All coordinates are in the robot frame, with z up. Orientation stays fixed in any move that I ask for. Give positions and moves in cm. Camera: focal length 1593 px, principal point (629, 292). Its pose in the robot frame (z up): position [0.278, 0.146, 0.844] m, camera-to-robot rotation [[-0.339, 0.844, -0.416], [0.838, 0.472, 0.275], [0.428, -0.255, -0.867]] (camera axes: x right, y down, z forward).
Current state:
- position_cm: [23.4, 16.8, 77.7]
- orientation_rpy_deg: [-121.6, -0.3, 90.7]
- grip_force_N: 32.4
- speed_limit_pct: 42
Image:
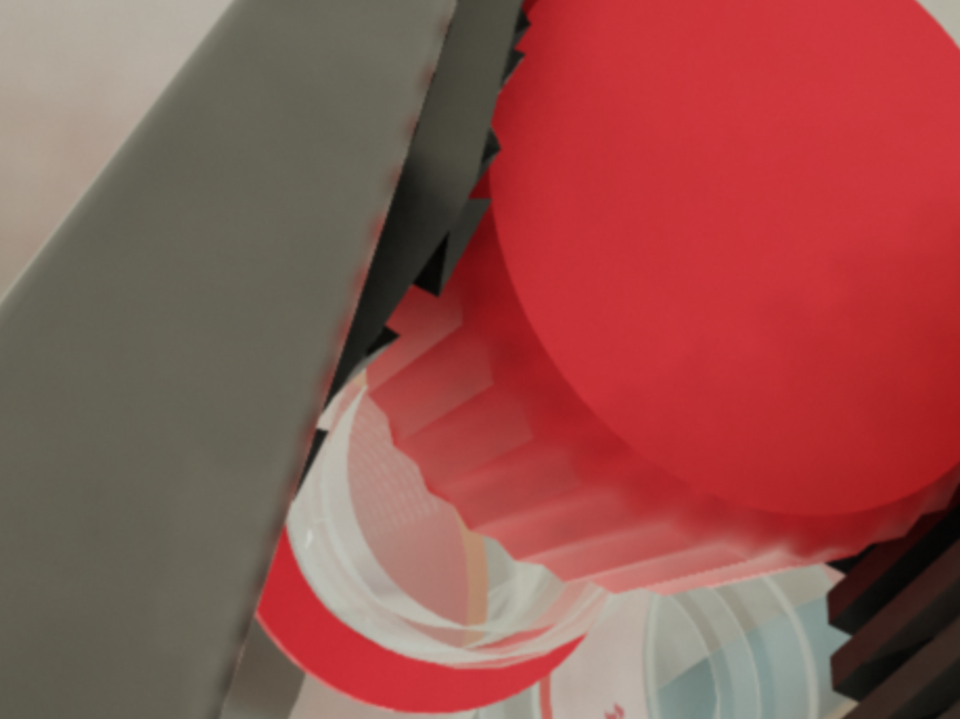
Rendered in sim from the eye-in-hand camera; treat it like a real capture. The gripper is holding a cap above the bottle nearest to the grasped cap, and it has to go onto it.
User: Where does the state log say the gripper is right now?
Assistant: [23.4, 16.8, 77.7]
